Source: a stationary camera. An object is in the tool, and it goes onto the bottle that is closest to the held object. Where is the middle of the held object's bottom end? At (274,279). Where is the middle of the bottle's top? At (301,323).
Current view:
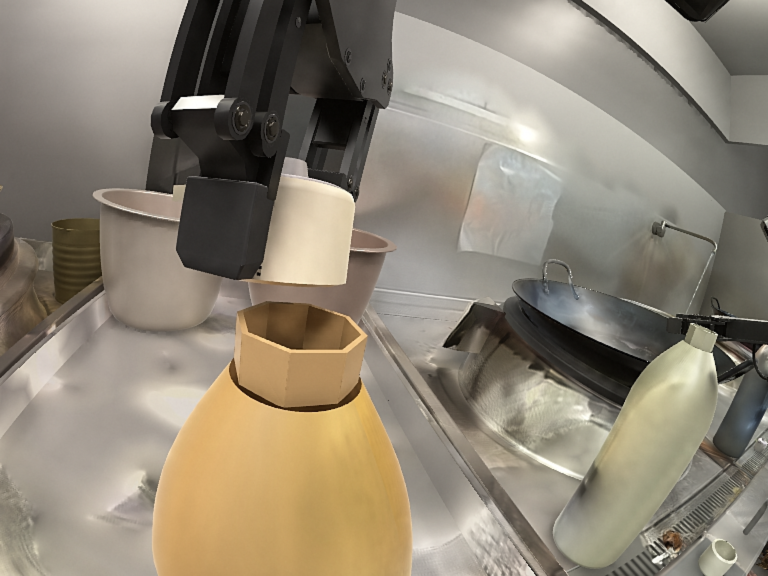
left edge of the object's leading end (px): (205,271)
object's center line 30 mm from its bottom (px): (290,164)
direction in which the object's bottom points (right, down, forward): [-0.13, 0.99, 0.08]
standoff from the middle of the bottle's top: 6.5 mm
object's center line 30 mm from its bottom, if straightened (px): (294,162)
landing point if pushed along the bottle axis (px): (271,302)
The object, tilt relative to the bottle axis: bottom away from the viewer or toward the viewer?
toward
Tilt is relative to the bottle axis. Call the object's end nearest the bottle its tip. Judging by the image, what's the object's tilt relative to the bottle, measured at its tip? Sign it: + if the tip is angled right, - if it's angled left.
2°
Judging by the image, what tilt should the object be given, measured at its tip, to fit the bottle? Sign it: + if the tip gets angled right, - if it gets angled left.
-2°
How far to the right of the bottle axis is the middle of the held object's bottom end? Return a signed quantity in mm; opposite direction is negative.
-8.0
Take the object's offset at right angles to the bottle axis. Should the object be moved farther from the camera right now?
No
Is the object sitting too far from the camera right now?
Yes
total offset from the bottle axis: 14.3 mm
